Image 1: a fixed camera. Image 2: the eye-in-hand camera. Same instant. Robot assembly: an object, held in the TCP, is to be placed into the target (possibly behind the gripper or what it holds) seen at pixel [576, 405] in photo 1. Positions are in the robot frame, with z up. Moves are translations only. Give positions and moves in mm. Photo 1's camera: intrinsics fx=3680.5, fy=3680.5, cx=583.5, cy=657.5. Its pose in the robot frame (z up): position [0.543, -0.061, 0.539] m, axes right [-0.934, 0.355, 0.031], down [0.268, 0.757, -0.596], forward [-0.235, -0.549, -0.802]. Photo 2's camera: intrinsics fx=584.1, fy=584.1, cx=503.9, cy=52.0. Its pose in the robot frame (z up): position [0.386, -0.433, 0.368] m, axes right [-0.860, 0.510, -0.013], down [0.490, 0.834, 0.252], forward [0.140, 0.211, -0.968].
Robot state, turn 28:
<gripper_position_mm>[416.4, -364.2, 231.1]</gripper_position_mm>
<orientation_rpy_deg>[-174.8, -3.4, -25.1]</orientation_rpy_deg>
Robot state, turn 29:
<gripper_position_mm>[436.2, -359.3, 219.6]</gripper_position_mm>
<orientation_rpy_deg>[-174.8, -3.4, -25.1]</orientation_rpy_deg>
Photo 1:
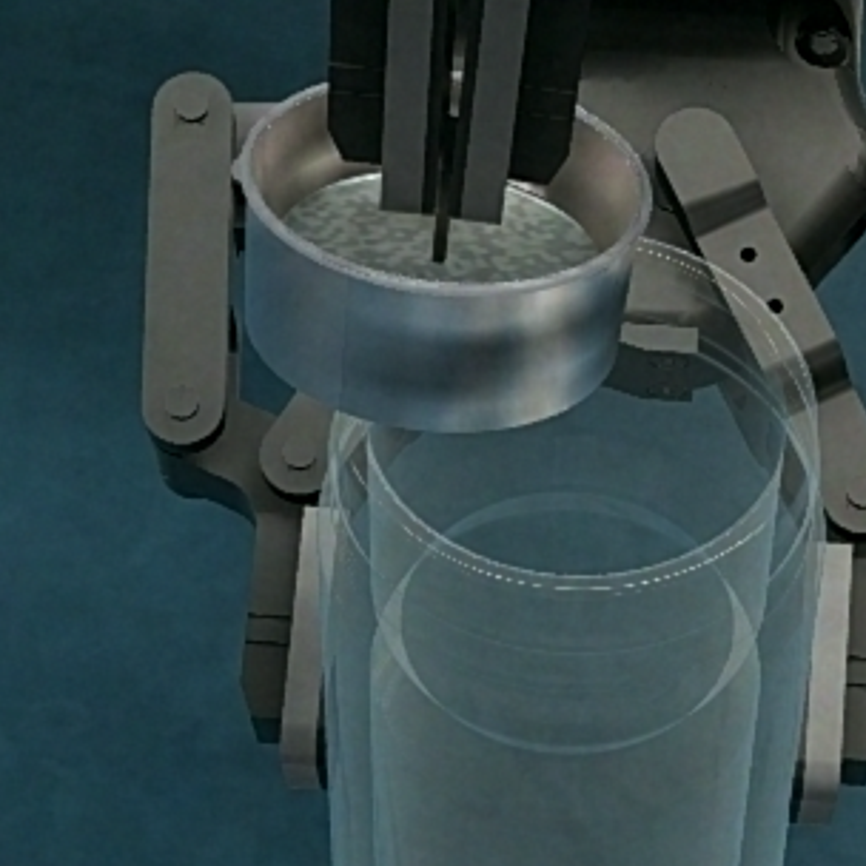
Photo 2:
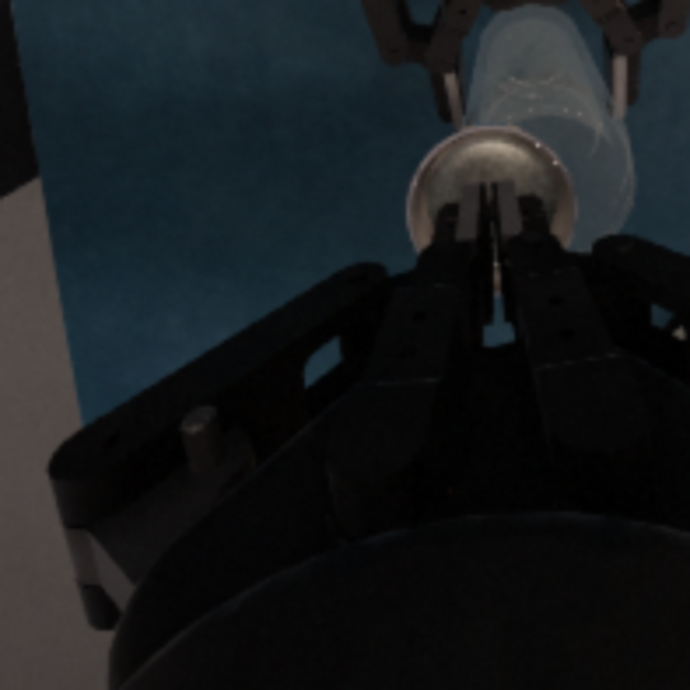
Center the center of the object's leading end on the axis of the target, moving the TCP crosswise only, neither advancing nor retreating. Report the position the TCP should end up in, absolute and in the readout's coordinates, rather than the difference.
[420.9, -347.3, 219.6]

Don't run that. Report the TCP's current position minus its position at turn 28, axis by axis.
[19.8, 4.9, -11.5]

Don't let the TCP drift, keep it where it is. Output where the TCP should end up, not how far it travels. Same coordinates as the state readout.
[436.2, -359.3, 219.6]
